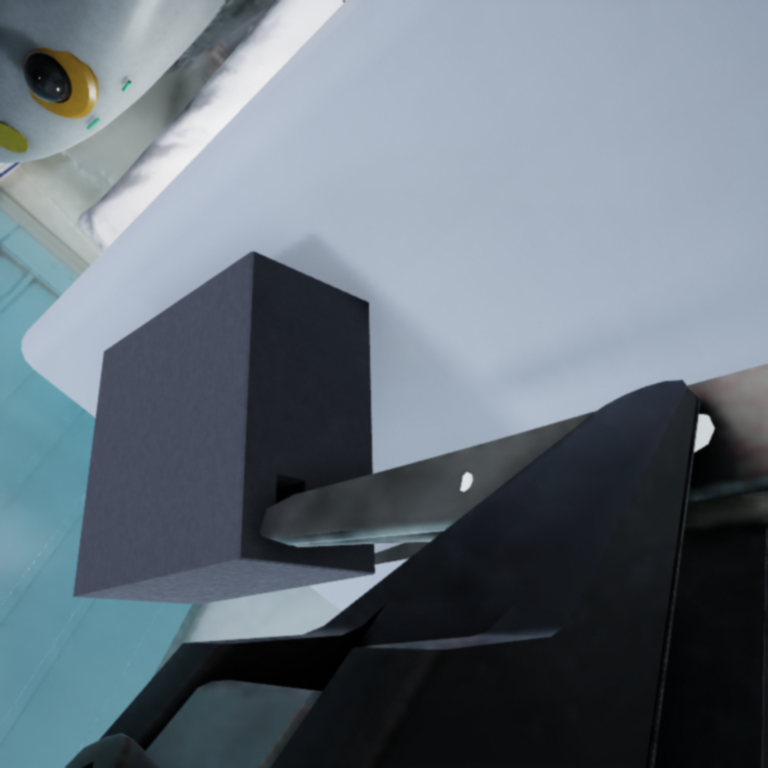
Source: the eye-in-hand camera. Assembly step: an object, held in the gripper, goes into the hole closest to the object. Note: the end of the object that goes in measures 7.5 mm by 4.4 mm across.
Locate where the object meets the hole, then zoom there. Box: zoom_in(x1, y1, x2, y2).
zoom_in(150, 390, 430, 670)
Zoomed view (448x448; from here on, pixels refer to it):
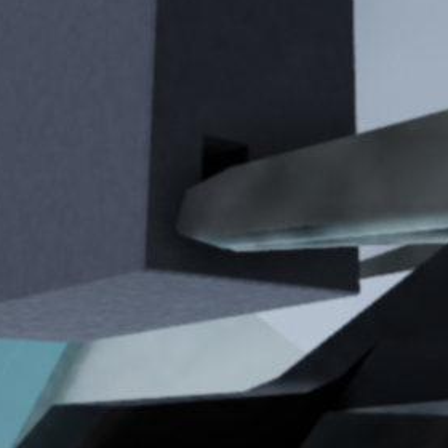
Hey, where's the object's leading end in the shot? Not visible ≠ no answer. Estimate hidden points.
[192, 216]
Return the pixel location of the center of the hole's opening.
[225, 184]
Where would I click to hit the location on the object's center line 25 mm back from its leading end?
[372, 189]
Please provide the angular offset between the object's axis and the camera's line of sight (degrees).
30°
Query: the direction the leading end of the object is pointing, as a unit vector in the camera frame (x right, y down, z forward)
[-0.62, 0.22, 0.75]
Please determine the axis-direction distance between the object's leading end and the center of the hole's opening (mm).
1.7 mm
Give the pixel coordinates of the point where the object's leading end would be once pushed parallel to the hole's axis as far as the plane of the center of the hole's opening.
[180, 219]
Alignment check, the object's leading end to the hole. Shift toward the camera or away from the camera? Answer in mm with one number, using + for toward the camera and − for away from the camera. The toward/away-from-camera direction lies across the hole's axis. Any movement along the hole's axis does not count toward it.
-5.8
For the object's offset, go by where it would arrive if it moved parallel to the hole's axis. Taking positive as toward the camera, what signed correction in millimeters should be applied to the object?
-5.8 mm
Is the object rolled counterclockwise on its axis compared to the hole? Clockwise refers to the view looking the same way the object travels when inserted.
no
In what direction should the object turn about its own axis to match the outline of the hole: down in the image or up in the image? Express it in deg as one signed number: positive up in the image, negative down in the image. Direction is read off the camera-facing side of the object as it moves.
-13
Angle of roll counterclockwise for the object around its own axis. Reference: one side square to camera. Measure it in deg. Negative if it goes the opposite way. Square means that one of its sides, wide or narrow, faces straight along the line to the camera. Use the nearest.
-27
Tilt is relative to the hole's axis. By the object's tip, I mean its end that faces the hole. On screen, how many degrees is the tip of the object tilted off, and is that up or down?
3°, up
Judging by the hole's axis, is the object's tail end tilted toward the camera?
yes
